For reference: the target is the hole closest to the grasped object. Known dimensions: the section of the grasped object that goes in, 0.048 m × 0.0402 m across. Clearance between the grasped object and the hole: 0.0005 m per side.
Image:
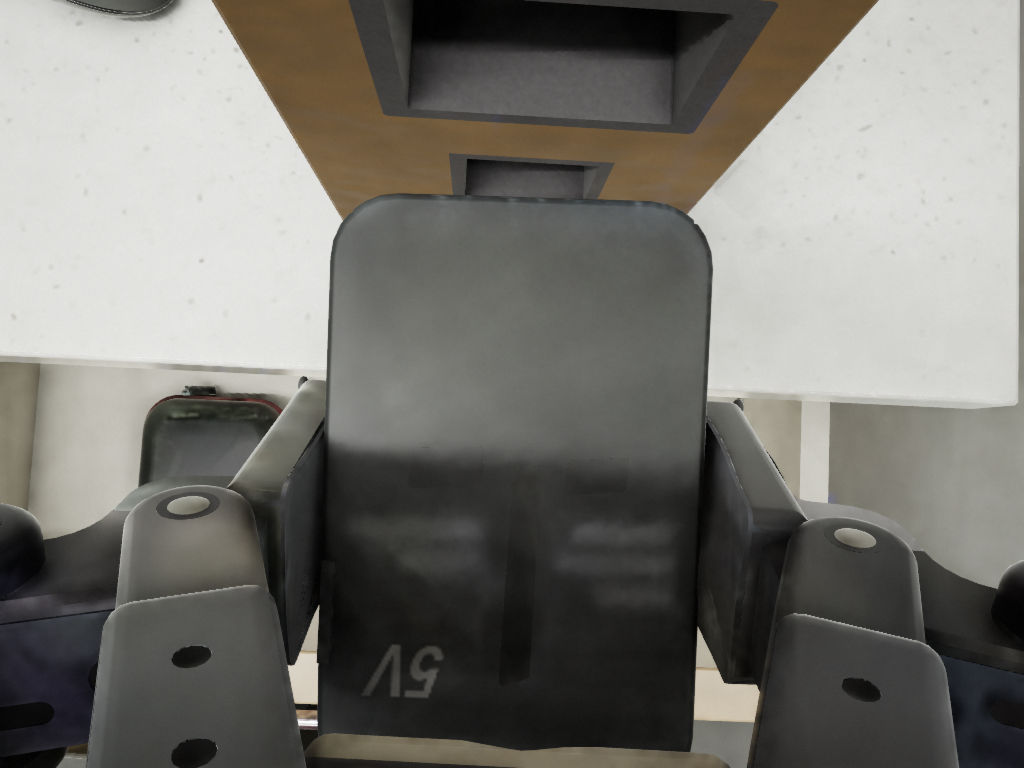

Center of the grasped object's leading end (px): (524, 218)
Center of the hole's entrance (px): (548, 68)
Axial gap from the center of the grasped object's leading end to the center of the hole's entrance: 27 mm
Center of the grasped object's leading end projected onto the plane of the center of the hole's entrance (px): (532, 36)
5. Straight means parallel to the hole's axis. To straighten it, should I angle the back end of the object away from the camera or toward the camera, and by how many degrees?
Toward the camera, 6 degrees
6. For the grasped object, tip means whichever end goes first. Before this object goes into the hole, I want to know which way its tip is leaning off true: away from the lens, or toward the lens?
Toward the lens
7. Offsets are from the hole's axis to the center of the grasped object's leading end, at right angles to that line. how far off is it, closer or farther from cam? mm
closer, 10 mm
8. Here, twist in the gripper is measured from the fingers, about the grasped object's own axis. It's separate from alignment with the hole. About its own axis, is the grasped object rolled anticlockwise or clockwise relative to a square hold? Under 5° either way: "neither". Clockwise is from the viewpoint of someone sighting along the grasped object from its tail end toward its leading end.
neither
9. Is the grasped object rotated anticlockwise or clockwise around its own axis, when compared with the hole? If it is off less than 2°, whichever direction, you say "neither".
neither
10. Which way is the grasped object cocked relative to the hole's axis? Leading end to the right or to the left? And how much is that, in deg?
0°
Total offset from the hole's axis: 11 mm
